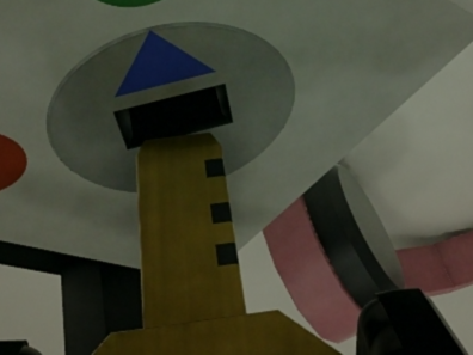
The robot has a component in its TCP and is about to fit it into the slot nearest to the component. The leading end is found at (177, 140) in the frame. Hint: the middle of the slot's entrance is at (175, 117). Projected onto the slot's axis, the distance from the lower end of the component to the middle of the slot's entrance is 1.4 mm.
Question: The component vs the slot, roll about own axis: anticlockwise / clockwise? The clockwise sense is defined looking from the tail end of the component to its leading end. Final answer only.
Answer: clockwise
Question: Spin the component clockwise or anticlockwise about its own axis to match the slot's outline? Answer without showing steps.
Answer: anticlockwise
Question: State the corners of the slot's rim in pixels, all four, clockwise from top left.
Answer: (119, 113), (220, 88), (227, 120), (131, 145)
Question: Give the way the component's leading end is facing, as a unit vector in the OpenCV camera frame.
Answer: [-0.14, -0.65, 0.75]
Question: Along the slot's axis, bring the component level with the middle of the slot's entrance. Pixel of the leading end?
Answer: (176, 131)
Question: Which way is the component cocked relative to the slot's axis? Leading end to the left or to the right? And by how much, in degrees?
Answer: right, 5 deg
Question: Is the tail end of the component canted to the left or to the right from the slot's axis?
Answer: left
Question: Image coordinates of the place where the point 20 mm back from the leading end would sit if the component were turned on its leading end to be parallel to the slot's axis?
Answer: (209, 292)
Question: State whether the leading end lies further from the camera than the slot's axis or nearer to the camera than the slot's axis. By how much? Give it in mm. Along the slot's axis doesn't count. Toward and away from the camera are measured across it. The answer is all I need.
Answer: further, 2.6 mm
